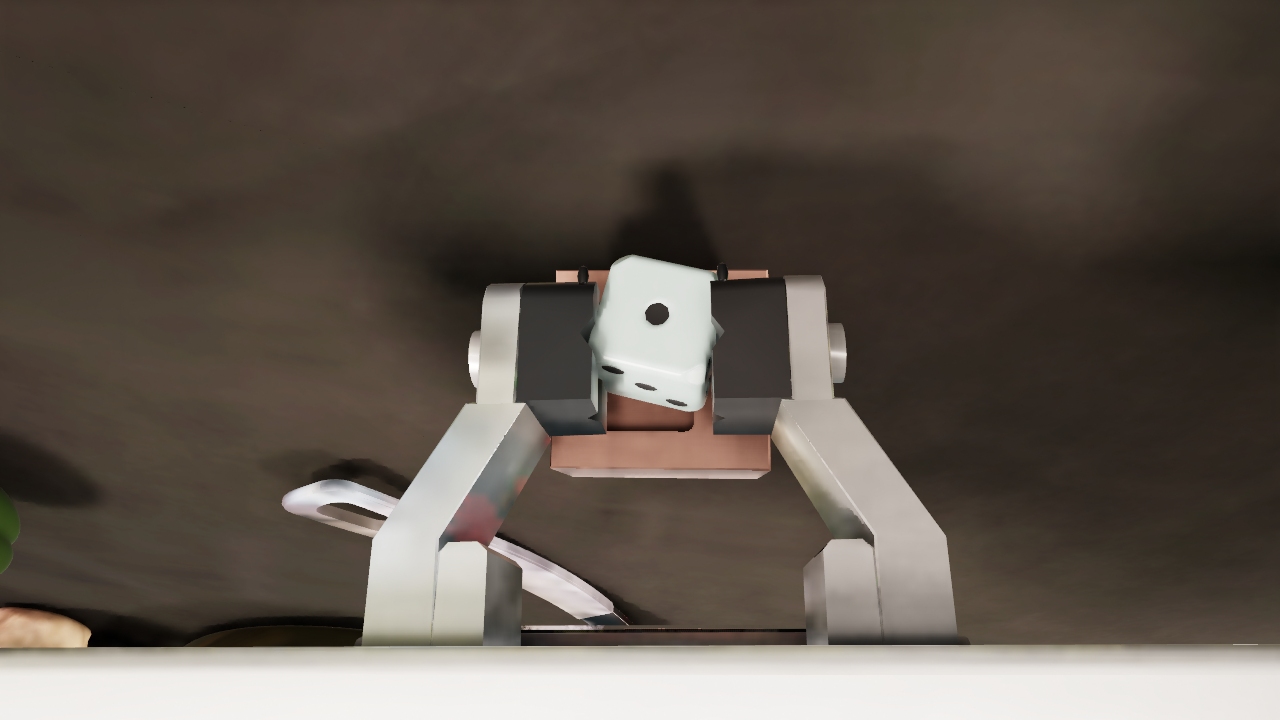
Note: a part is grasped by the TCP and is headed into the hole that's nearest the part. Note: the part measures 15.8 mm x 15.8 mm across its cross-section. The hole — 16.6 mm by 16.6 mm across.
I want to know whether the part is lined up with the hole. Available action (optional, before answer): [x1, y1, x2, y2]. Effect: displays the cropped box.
[530, 240, 780, 490]
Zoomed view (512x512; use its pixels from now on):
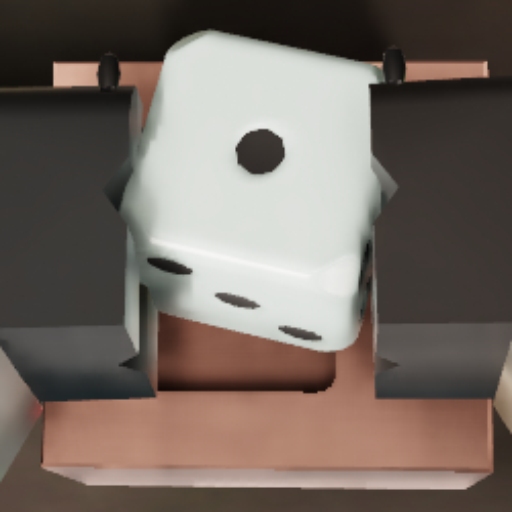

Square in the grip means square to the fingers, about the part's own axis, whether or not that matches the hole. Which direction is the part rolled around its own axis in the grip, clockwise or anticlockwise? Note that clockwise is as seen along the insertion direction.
clockwise

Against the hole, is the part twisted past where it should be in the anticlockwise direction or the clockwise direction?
clockwise

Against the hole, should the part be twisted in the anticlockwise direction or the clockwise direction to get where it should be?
anticlockwise

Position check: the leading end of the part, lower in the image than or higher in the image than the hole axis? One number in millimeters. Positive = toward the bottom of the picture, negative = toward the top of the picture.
-2

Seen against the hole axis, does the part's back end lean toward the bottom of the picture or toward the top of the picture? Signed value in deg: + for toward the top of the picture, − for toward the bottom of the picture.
9

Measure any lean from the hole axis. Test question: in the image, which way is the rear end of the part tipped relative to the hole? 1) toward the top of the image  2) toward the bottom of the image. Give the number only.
1

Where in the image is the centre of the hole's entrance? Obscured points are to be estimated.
(228, 284)

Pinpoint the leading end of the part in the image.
(271, 234)

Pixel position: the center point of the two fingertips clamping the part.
(256, 109)

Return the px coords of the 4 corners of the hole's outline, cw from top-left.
(124, 178), (336, 179), (335, 392), (118, 390)

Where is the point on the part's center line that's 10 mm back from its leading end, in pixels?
(264, 183)

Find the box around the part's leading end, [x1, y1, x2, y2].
[135, 112, 405, 363]

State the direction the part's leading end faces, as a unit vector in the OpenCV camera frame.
[0.07, 0.33, 0.94]

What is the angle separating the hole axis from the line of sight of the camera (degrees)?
10

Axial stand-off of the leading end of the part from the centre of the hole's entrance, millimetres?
Can't tell exactly when looking along the axis: probably 3 to 18 mm. A side view would settle it.

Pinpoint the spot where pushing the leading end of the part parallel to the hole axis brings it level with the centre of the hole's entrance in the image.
(276, 260)

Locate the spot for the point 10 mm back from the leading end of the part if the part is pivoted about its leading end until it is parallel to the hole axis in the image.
(267, 205)
